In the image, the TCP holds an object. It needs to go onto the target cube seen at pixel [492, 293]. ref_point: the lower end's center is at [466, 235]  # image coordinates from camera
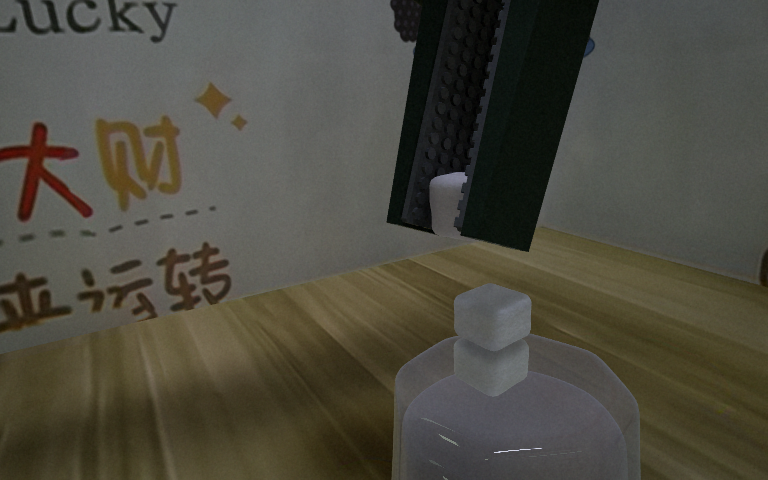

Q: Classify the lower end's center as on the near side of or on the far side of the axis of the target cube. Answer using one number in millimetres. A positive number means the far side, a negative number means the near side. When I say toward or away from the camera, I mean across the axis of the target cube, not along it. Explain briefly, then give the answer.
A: Lower end at [466, 235], target cube at [492, 293]
Gap along the axis ≈ 15.9 mm
Pushed straight on, it lands at [467, 290]
Its miss has a component of 3.6 px to the far side
Scale that way ≈ 1.38 px/mm
Offset = 3.6 / 1.38 = 2.6 mm
Answer: 2.6
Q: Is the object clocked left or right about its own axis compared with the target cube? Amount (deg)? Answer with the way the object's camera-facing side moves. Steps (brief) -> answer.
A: Across its lower end, its midline runs from [444, 231] to [490, 239]
Matched to the target cube, that would run from [446, 230] to [488, 239]
So it's rolled about 7° right
Answer: 7° right
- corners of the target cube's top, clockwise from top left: [452, 293], [490, 279], [532, 293], [493, 309]
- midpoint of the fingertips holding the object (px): [458, 223]
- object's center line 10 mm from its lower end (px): [464, 198]
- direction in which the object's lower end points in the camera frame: [0.09, 0.96, 0.27]
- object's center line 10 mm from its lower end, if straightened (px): [465, 198]
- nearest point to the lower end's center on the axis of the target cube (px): [491, 237]
